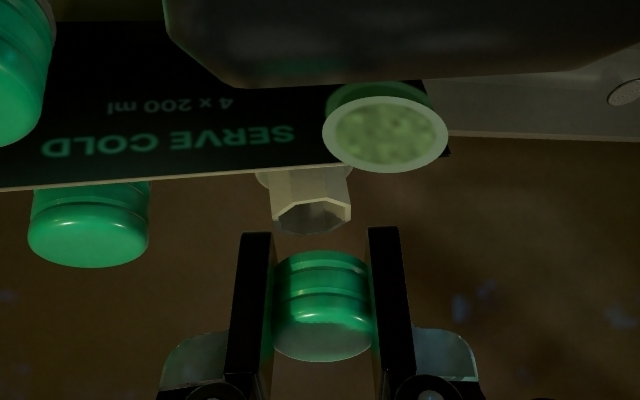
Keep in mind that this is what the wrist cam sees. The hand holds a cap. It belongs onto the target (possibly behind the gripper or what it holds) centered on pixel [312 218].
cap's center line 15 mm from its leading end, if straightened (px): [329, 339]
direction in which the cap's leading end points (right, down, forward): [-0.02, -0.75, 0.66]
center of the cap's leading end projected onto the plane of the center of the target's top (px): [314, 234]
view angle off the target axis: 63°
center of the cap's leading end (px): [320, 279]

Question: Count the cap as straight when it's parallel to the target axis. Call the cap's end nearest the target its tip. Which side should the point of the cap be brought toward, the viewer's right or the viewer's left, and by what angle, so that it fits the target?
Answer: The viewer's left, 6°

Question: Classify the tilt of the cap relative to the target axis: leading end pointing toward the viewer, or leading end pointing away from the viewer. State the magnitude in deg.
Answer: away, 13°

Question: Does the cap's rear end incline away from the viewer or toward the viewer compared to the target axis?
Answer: toward
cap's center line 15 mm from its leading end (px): [322, 334]

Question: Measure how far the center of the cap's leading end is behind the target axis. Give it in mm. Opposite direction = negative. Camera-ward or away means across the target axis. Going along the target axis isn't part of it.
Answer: 9.4

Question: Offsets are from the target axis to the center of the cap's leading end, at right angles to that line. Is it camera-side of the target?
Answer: No.
